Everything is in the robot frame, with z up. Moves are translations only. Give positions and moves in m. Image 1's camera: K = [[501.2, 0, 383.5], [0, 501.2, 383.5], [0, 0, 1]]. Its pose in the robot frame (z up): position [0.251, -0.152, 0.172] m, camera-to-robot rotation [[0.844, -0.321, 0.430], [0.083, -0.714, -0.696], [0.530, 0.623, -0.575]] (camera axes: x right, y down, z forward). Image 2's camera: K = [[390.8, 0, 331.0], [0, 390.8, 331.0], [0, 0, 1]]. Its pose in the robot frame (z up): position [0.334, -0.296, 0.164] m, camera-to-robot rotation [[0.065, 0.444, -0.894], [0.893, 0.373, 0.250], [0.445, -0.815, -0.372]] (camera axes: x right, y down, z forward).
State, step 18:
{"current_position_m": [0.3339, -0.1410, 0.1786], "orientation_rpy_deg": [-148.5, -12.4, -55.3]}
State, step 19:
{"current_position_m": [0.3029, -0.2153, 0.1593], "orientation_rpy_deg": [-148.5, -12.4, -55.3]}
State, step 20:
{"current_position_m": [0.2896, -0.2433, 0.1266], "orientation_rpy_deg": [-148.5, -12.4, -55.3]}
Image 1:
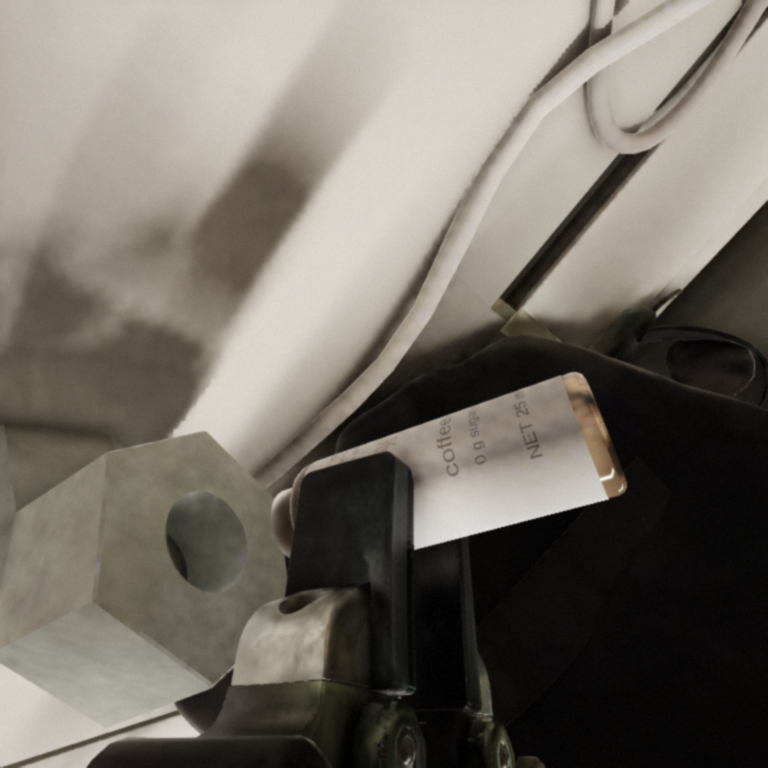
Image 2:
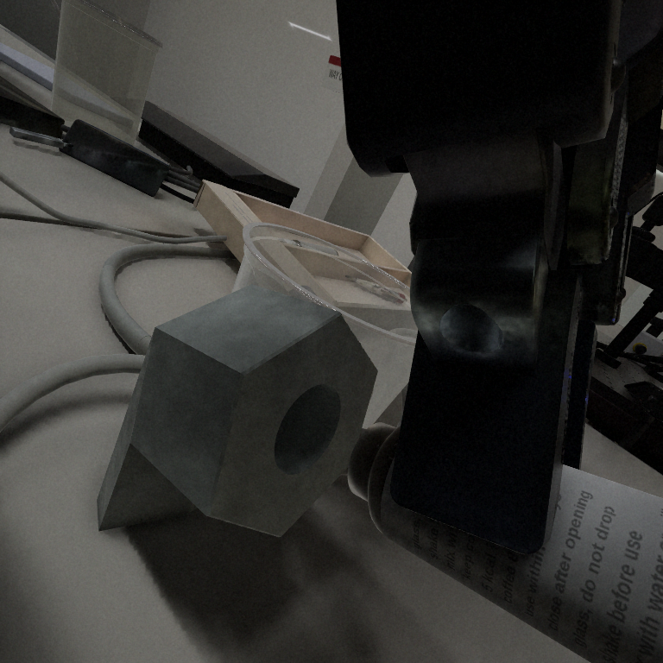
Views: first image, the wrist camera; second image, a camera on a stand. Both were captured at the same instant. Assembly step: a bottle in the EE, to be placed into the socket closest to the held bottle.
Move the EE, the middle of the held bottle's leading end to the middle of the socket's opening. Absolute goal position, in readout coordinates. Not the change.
[0.2725, -0.2523, 0.1156]

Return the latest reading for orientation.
[-148.5, -12.4, -55.3]

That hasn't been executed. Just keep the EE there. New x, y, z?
[0.2896, -0.2433, 0.1266]

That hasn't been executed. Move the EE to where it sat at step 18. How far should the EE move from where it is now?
[0.0443, 0.1023, 0.0520]
